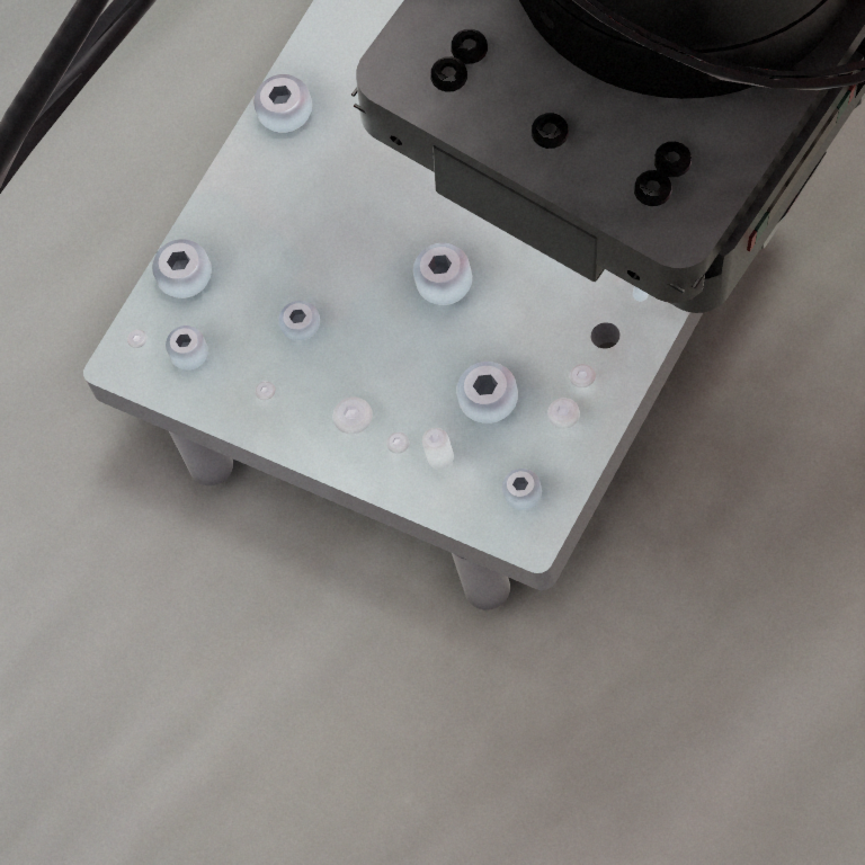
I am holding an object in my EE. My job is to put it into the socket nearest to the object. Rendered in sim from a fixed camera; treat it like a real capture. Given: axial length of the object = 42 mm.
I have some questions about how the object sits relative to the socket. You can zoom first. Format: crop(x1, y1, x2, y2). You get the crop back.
crop(560, 230, 730, 400)
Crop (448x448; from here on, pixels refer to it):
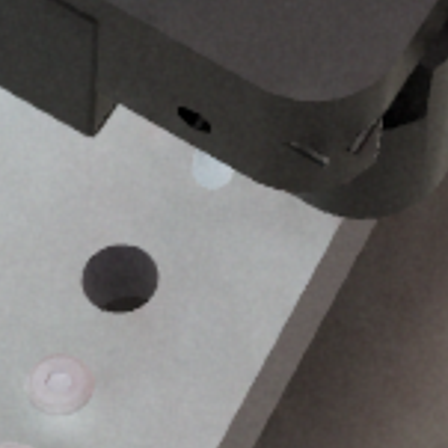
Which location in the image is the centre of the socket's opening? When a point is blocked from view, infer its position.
(120, 278)
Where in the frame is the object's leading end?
(211, 173)
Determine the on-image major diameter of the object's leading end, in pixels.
42
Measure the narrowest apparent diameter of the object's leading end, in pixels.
39
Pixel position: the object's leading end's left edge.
(190, 175)
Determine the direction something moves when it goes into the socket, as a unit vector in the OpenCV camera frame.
[0.14, 0.43, 0.89]
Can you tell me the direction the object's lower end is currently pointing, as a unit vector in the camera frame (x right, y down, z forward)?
[-0.02, 0.33, 0.94]
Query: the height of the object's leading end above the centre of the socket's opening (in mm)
6.6
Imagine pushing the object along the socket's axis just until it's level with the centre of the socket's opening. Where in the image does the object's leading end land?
(217, 212)
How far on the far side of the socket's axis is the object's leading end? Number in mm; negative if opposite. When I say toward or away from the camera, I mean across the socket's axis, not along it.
+4.4
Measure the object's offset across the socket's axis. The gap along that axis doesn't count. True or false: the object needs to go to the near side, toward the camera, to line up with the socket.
True
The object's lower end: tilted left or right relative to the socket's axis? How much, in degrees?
Unclear from this view: somewhere between 20° left and 11° right. A closer look or another angle would help.
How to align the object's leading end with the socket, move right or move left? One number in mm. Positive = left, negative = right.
+8.5
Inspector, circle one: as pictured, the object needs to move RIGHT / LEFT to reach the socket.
Left
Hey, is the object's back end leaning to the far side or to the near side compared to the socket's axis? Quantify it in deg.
Hard to tell from this view: probably between 22° to the near side and 13° to the far side. I'd look again from closer, or from another side.
